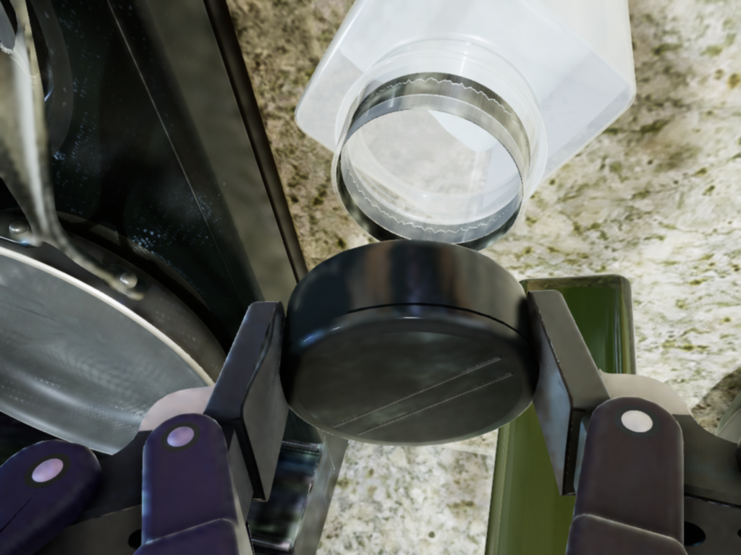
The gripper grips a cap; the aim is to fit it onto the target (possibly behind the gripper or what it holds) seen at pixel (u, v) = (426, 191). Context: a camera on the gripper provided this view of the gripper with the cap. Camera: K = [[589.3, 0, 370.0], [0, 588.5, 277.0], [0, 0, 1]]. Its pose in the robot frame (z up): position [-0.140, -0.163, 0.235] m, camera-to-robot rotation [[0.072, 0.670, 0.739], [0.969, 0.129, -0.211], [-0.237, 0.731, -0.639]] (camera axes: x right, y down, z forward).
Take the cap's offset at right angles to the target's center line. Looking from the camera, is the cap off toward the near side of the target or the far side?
Far side
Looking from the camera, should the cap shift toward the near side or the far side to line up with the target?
Near side
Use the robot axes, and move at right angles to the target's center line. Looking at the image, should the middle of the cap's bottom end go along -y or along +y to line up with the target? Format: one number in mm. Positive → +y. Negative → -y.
-1
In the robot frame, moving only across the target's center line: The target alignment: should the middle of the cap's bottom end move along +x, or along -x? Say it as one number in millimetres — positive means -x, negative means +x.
14
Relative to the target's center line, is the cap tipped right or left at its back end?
right
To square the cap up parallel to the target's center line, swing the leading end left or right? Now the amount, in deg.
right, 13°
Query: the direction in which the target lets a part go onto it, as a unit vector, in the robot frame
[0.00, 0.00, -1.00]
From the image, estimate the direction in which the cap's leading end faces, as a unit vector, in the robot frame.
[-0.04, -0.22, -0.97]
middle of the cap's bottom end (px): [406, 319]
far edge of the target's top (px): [409, 257]
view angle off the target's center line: 41°
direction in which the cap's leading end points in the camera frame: [0.02, -0.77, 0.64]
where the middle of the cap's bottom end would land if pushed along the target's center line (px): [428, 233]
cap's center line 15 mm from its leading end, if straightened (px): [392, 373]
